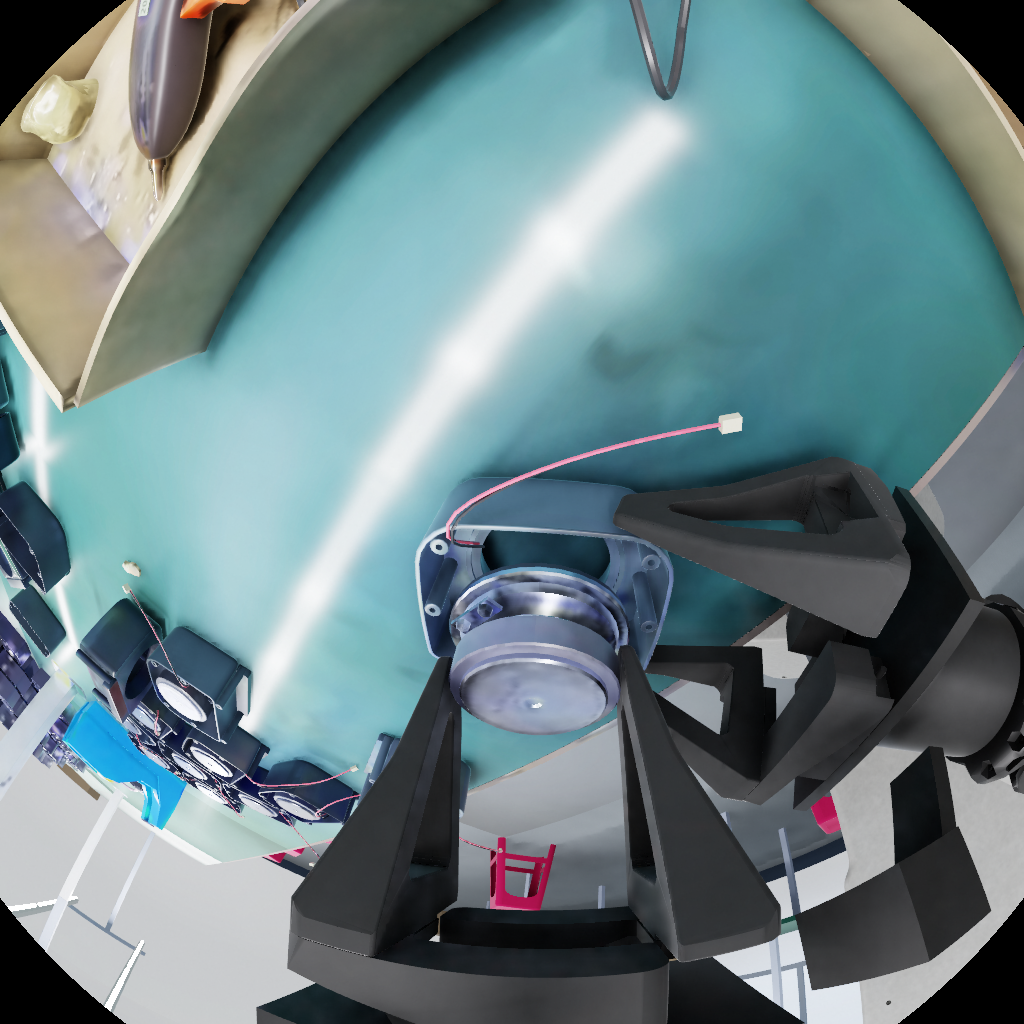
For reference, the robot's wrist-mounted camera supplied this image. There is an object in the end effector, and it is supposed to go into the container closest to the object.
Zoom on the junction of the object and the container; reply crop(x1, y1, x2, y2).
crop(320, 400, 750, 830)
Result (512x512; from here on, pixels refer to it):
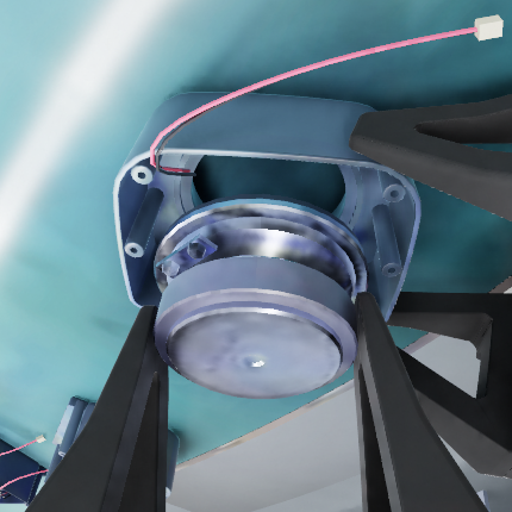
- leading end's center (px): (261, 272)
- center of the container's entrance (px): (263, 249)
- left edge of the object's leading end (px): (158, 262)
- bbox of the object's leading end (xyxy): [158, 194, 366, 330]
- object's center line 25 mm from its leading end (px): (253, 357)
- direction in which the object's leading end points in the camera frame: [0.11, -0.56, 0.82]
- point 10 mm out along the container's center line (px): (260, 276)
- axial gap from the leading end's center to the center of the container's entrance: 8.7 mm
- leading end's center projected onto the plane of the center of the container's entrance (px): (263, 249)
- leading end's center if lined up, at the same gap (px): (261, 272)

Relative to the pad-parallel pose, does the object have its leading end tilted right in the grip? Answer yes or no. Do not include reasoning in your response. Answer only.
yes

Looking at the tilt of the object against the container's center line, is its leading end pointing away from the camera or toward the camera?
toward

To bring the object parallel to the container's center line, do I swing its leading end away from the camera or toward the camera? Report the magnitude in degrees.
away, 5°

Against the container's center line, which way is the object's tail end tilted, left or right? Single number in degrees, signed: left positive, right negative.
0
